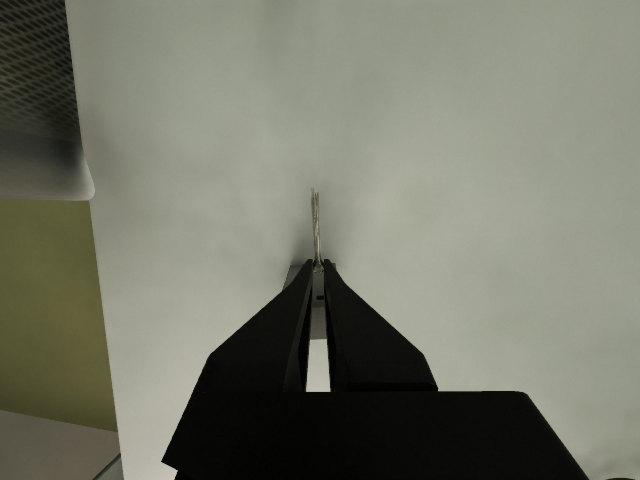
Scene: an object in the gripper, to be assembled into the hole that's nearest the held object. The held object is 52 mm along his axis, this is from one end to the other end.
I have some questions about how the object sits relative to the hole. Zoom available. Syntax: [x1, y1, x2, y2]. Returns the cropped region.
[270, 220, 370, 320]
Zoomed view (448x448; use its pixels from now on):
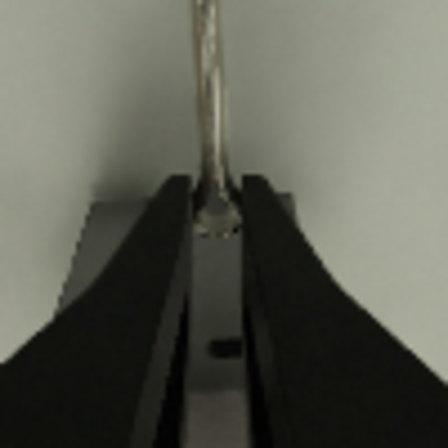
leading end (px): [217, 233]
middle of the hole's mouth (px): [237, 347]
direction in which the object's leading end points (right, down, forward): [0.03, 0.85, 0.53]
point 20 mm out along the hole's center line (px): [230, 223]

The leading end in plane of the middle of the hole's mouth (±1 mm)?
no
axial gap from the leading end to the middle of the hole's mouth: 19 mm
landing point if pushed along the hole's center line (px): [225, 355]

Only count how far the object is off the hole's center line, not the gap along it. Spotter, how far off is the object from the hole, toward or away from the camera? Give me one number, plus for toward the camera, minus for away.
+2 mm

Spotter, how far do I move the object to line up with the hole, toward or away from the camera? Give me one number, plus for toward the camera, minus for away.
-2 mm

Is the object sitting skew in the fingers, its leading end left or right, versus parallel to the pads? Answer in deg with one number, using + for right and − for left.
1.9

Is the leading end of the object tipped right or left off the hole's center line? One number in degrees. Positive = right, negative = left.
-0.6

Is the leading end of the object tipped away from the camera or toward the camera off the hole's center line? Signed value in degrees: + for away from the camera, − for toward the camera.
14.3

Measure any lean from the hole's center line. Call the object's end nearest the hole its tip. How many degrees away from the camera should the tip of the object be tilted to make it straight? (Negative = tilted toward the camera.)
-14.3°
